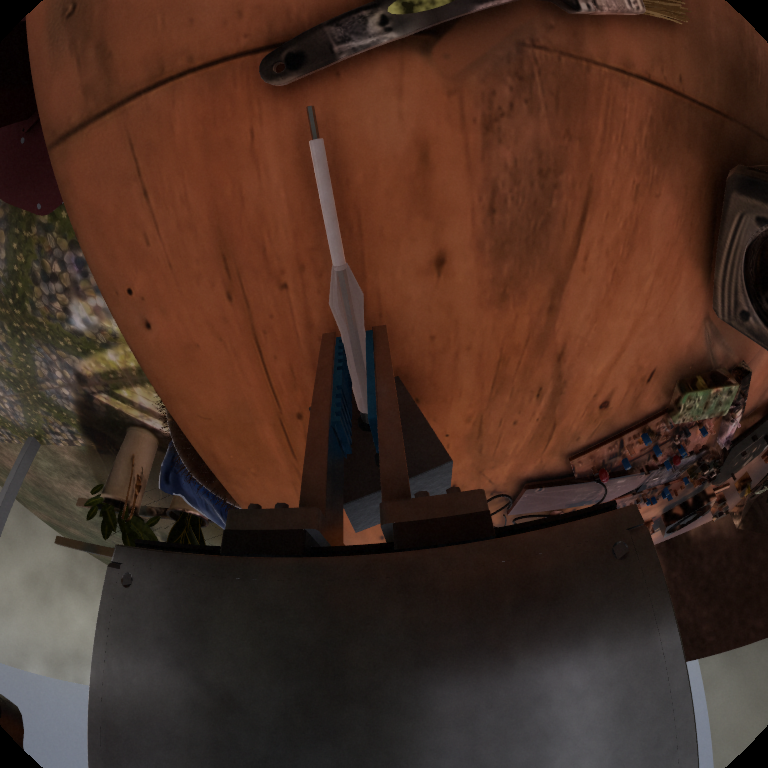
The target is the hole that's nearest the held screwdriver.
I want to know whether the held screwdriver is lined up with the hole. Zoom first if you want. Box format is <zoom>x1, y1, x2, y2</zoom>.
<zoom>320, 340, 420, 440</zoom>
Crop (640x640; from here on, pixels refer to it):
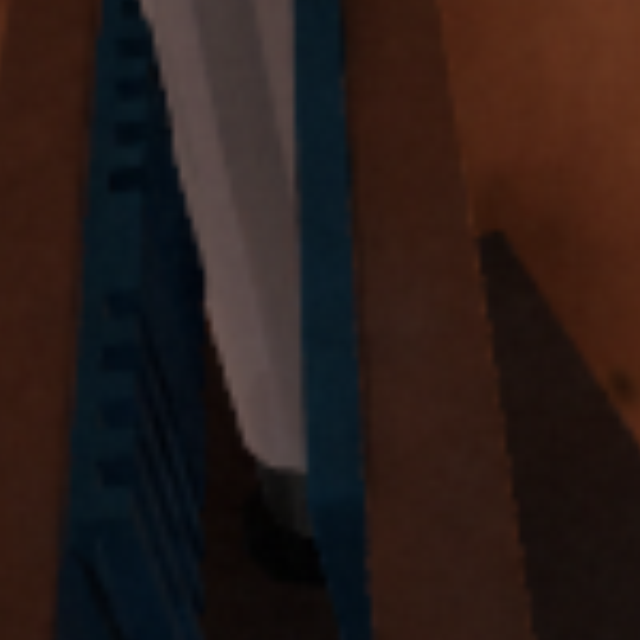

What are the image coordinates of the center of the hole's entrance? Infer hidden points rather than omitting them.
[322, 519]

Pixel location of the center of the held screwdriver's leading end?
[325, 498]

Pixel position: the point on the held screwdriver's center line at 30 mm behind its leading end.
[258, 177]

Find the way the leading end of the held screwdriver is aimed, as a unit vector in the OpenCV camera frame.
[0.13, 0.78, 0.62]

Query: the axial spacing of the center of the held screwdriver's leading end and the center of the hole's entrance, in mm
2.8 mm

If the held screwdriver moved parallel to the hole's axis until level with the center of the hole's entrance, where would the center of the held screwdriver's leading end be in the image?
[330, 522]

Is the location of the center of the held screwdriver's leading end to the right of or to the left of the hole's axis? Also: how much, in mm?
Right, 0.6 mm

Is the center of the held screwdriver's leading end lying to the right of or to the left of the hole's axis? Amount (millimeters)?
Right, 0.6 mm

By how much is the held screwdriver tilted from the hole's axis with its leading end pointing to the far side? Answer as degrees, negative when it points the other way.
-6

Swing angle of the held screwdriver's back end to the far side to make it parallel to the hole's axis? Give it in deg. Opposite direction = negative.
-6
